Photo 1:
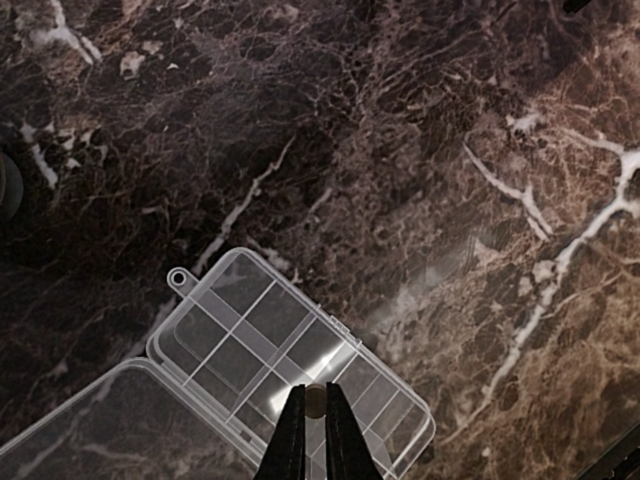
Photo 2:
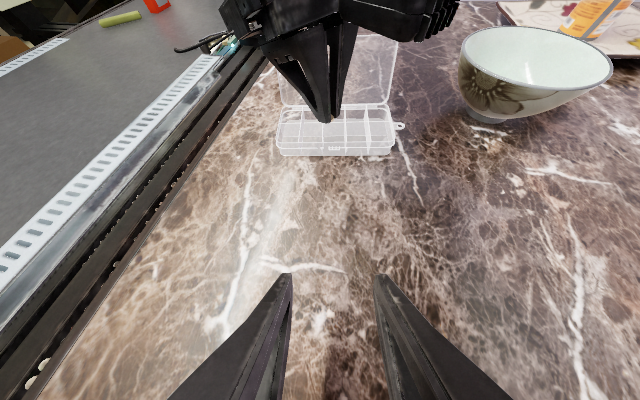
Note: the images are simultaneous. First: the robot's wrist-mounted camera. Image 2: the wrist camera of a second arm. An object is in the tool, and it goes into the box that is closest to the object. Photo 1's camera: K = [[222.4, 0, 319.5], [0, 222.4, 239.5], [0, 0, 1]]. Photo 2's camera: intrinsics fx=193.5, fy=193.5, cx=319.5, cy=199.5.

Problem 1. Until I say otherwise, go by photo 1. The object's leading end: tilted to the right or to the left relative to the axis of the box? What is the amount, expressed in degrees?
0°
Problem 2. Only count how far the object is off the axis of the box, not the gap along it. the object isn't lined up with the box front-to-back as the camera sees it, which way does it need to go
forward, toward the camera
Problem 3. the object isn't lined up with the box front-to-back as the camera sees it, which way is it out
back, away from the camera
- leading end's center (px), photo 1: (315, 396)
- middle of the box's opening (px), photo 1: (315, 360)
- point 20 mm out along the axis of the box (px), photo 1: (315, 388)
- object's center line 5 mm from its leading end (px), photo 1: (315, 404)
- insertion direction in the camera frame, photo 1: [-0.03, 0.04, 1.00]
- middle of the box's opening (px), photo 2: (334, 131)
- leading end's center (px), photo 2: (328, 120)
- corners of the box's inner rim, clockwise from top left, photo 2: (323, 122), (345, 122), (346, 141), (322, 142)
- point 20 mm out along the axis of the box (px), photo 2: (334, 115)
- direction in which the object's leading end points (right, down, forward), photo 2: [0.05, 0.49, 0.87]
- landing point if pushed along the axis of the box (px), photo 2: (328, 127)
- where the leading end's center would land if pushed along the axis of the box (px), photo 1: (315, 382)
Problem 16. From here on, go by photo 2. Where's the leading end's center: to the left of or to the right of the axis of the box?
left
